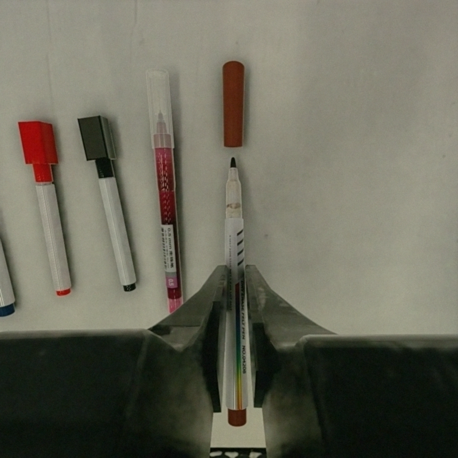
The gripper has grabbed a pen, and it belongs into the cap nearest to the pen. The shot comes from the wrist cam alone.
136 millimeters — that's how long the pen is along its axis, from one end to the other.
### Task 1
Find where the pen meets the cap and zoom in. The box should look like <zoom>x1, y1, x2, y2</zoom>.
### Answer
<zoom>190, 120, 290, 220</zoom>
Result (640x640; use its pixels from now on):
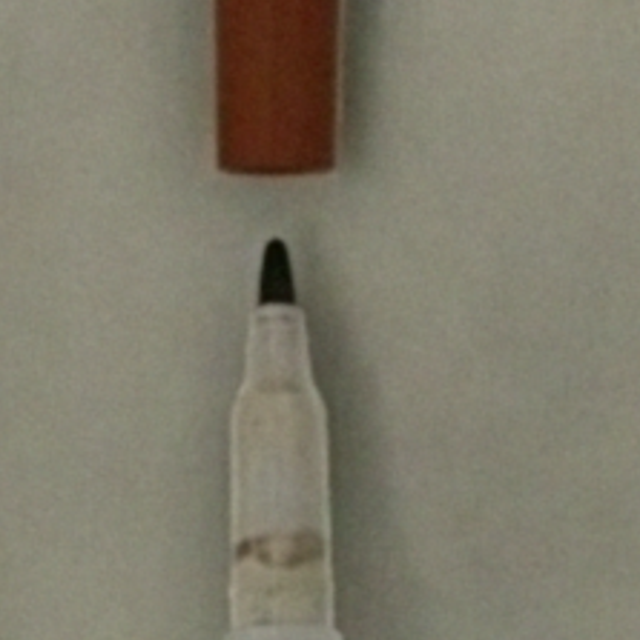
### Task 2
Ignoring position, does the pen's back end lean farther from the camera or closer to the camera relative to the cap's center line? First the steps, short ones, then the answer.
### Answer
If it were straight, the pen would be seen about 89° from end-on
It's seen about 65° from end-on
Its back end leans 89 - 65 = 24° closer to the camera, so its leading end points farther from the camera
Answer: Closer
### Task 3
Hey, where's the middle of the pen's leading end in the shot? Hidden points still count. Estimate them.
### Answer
x=275, y=238
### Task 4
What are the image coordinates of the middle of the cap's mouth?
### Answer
x=276, y=172
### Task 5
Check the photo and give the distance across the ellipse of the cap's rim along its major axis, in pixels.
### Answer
104
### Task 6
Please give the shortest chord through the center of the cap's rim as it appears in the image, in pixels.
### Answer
6
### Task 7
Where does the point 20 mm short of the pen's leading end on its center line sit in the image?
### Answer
x=278, y=452
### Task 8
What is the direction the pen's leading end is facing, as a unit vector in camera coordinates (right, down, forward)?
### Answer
[-0.01, -0.98, 0.19]
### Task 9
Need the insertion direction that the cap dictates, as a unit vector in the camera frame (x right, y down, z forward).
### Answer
[0.00, -0.97, -0.23]
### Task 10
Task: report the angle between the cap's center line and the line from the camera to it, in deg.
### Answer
87
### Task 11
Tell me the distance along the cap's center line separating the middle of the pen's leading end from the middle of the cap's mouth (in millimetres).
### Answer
5.7
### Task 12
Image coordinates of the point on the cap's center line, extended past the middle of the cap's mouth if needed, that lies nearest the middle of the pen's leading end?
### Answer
x=276, y=238
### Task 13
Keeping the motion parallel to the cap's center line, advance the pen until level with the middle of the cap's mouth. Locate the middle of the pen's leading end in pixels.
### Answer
x=275, y=172
